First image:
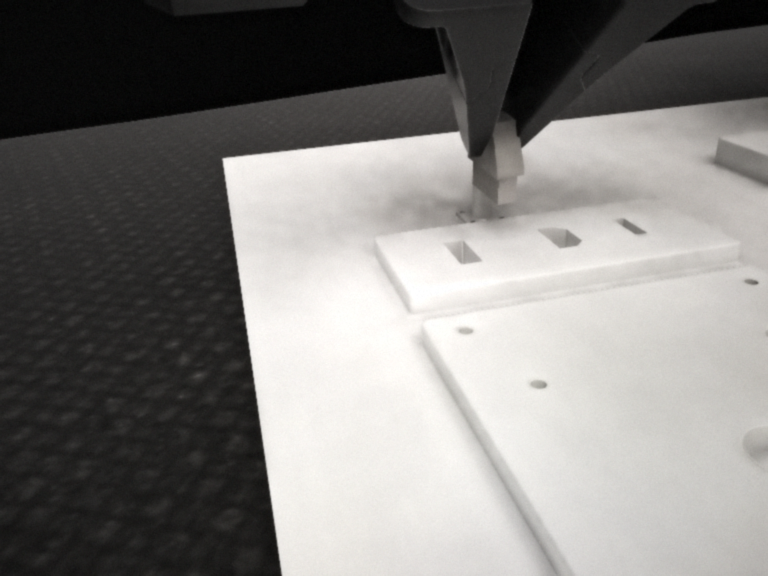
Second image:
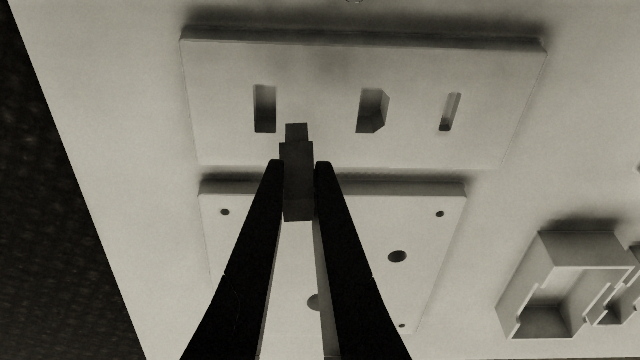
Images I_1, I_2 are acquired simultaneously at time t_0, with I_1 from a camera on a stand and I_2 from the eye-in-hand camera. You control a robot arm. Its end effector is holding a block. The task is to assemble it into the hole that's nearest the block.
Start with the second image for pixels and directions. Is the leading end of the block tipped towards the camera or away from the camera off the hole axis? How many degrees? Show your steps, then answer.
If it were straight, the block would be seen about 38° from end-on
It's seen about 44° from end-on
Its rear end leans 44 - 38 = 6° away from the camera, so its leading end points towards the camera
Answer: 6 deg towards
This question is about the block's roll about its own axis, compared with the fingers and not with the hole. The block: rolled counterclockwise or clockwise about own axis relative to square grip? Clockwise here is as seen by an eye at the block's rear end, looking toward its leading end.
counterclockwise
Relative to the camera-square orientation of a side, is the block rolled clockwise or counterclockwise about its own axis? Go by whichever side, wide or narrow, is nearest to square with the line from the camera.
counterclockwise
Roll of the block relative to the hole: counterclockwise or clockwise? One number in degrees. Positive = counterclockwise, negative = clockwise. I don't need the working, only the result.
6
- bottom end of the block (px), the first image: (493, 192)
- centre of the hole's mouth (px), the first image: (462, 251)
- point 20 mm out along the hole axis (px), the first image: (462, 195)
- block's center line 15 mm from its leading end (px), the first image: (495, 149)
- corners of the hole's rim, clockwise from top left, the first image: (442, 242), (462, 239), (482, 260), (461, 264)
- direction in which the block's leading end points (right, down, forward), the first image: [0.03, 0.85, 0.53]
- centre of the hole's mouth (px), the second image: (265, 109)
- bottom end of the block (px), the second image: (298, 145)
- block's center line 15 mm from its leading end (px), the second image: (298, 181)
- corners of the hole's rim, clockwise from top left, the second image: (252, 84), (276, 85), (276, 133), (254, 132)
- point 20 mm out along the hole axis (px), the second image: (262, 146)
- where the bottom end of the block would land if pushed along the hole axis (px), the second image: (297, 109)
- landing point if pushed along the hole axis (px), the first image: (492, 246)
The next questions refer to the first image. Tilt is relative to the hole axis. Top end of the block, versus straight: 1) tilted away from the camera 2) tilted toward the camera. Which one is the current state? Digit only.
2
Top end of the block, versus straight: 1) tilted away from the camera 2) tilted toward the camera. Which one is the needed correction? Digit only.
1
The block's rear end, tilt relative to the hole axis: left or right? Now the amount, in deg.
2 deg right
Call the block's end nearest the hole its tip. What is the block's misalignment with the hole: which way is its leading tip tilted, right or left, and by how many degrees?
Left, 2 degrees
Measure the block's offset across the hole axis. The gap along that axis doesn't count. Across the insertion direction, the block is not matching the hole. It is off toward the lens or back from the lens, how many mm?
Back from the lens, 4.3 mm.
